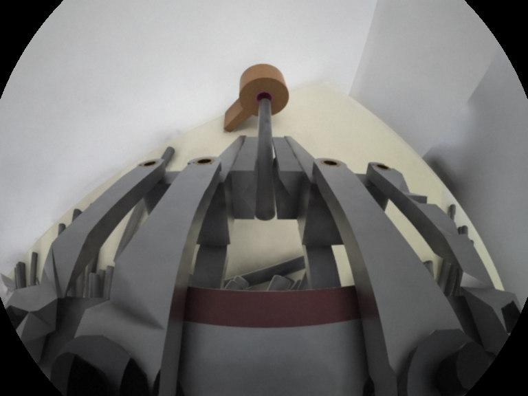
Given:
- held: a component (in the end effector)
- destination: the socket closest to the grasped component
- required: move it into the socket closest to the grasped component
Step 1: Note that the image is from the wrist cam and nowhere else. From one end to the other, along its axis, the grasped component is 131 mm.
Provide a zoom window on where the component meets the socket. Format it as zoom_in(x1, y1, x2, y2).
zoom_in(200, 60, 300, 160)
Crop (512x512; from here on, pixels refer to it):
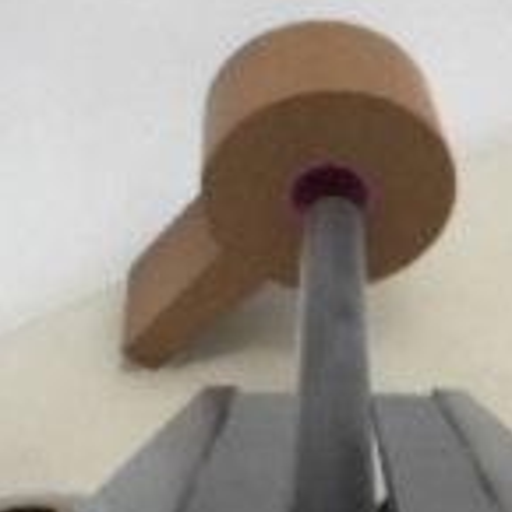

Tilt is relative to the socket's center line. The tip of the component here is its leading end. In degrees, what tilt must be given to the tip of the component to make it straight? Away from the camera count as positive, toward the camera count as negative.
-10.8°

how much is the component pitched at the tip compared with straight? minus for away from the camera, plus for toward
-10.8°

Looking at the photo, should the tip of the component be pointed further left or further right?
It should be pointed further left.

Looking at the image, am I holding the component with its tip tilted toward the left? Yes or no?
No

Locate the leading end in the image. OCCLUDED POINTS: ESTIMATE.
(332, 218)

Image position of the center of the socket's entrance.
(329, 197)

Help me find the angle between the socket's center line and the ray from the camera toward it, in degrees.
33.9

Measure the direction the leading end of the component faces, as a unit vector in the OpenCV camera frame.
[0.00, -0.79, 0.61]

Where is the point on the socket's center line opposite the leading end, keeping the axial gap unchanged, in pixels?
(332, 217)

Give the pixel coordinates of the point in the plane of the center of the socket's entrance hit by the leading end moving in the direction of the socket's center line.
(330, 198)

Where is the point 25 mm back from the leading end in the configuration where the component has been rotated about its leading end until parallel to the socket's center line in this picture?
(343, 296)
